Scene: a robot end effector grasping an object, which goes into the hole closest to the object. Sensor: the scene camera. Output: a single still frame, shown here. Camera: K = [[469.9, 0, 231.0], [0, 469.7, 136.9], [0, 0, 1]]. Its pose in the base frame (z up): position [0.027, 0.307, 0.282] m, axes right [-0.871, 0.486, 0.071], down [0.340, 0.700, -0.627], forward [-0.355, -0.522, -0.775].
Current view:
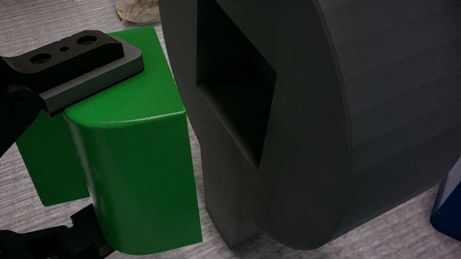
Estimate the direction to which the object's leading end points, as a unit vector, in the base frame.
[-0.98, 0.22, 0.05]
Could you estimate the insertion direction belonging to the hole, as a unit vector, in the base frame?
[-1.00, 0.00, 0.00]
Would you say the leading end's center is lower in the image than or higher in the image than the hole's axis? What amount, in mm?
12.7 mm lower
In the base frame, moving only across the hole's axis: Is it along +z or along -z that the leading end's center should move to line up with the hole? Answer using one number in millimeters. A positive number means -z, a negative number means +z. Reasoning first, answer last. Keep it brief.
Move toward the bottom of the picture ≈ -12.7 mm, along [0.00, 0.78, -0.63]
Move to the far side ≈ 16.1 mm, along [0.00, -0.63, -0.78]
z: -12.7 × -0.63 + 16.1 × -0.78 = -4.6 mm
Answer: 4.6
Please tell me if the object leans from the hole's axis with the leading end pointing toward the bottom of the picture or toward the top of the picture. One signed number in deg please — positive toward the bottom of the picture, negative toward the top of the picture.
8
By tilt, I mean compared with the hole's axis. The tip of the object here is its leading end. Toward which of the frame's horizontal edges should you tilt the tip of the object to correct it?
Toward the top edge
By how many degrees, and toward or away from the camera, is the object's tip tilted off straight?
10 degrees, toward the camera.
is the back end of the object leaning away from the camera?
yes
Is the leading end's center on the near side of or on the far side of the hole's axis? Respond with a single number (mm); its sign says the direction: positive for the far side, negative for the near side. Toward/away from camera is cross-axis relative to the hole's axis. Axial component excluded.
-16.1
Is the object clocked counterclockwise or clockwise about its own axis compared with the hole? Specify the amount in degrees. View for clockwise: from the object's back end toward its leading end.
13 deg counterclockwise
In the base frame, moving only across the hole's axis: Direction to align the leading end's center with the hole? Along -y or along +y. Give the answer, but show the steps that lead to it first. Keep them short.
Move toward the bottom of the picture ≈ -12.7 mm, along [0.00, 0.78, -0.63]
Move to the far side ≈ 16.1 mm, along [0.00, -0.63, -0.78]
y: -12.7 × 0.78 + 16.1 × -0.63 = -20.0 mm
Answer: -y
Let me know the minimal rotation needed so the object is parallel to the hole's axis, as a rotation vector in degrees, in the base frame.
[0, -3, 12]
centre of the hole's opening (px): (228, 81)
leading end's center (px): (177, 131)
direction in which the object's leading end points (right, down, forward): [0.96, -0.21, 0.19]
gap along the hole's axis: 34.7 mm
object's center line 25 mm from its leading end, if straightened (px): (116, 153)
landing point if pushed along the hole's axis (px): (252, 103)
